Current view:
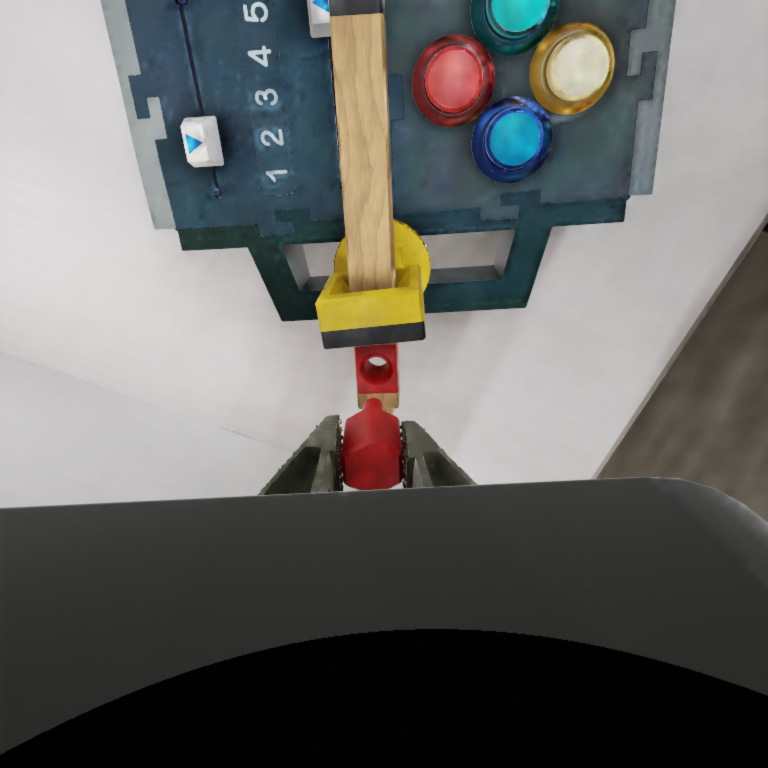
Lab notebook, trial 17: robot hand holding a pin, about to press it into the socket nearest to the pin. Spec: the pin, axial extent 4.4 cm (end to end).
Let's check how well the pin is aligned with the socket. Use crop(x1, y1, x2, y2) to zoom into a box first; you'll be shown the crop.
crop(300, 320, 430, 450)
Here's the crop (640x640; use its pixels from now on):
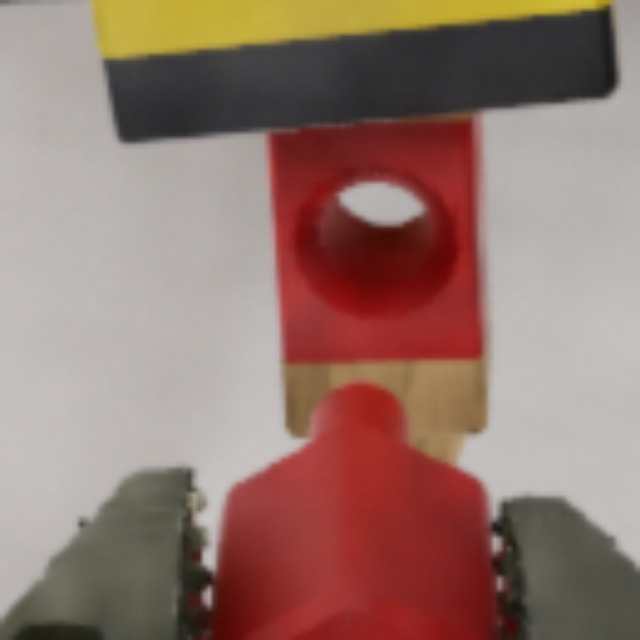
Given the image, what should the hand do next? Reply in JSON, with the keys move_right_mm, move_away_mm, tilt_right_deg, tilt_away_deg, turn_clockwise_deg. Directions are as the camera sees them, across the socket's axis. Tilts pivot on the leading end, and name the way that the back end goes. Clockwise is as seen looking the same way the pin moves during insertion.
{"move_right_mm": -0.6, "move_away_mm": -3.1, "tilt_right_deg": -3, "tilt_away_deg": 1, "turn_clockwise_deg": 0}
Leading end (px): (360, 397)
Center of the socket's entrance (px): (374, 244)
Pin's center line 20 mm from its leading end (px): (358, 534)
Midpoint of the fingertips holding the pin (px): (356, 557)
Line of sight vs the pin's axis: 26°
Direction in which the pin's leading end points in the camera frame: [-0.01, -0.41, 0.91]
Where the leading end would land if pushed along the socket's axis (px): (377, 281)
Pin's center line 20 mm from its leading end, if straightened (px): (339, 537)
